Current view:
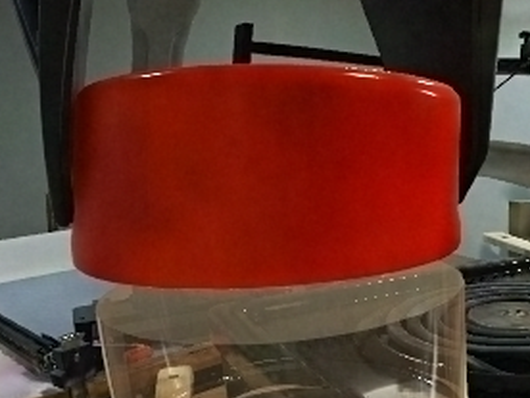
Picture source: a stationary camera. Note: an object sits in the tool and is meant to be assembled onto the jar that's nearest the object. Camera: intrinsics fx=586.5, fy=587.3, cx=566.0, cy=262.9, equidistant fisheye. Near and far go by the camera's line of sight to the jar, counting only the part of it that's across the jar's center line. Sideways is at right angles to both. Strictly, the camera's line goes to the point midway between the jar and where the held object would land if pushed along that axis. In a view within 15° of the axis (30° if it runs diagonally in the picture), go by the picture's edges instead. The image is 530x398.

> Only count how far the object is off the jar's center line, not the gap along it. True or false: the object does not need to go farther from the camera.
True

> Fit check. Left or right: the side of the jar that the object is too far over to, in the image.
Left
